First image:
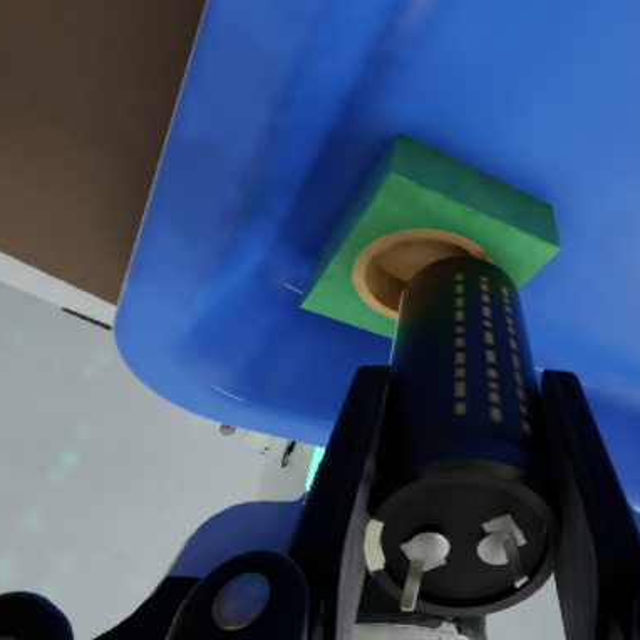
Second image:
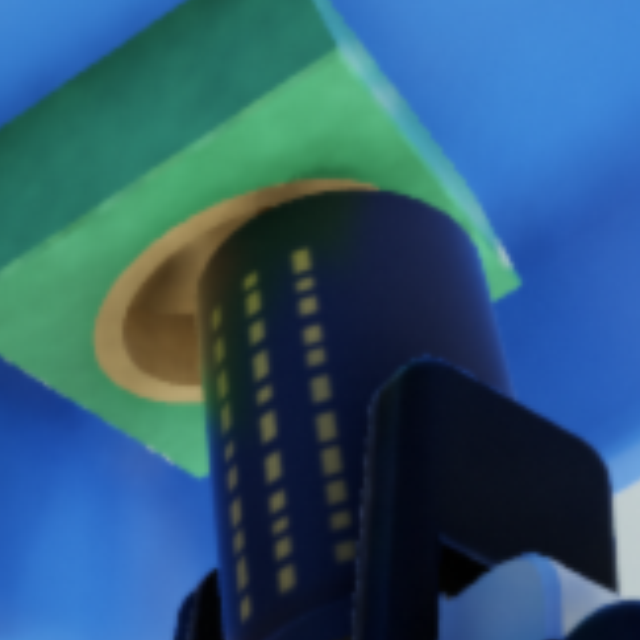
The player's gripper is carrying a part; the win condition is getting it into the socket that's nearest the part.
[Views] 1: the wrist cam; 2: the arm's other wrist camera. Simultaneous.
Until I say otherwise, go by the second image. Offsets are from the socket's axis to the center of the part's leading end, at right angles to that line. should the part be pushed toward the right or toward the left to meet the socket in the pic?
toward the left
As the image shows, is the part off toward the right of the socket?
Yes
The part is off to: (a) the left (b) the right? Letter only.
b
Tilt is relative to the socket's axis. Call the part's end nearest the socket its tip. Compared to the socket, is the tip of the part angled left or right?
Right.
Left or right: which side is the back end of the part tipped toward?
Left
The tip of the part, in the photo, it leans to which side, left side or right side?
right
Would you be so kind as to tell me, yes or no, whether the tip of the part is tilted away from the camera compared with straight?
Yes
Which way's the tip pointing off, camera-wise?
Away from the camera.
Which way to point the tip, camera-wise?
Toward the camera.
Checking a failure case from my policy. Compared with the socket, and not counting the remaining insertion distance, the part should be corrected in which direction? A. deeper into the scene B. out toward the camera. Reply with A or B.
A
